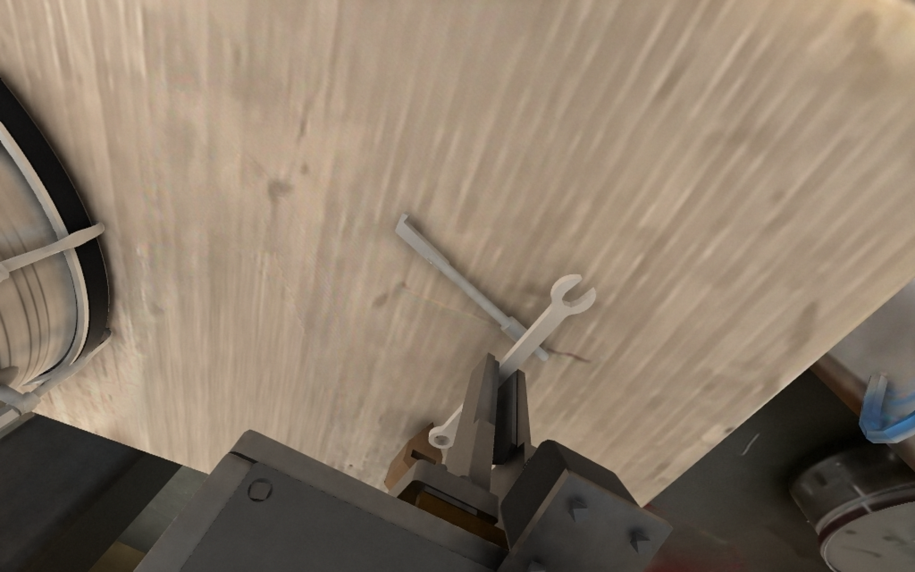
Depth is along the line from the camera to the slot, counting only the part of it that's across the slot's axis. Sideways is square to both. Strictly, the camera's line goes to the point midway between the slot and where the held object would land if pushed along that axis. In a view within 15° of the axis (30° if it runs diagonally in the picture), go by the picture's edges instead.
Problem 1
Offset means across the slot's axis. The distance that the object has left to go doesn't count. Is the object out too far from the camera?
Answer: No
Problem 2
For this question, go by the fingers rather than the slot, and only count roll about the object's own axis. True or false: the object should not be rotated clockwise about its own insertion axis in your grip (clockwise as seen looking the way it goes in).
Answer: False
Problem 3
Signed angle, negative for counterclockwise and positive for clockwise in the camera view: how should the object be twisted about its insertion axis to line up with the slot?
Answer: 6°
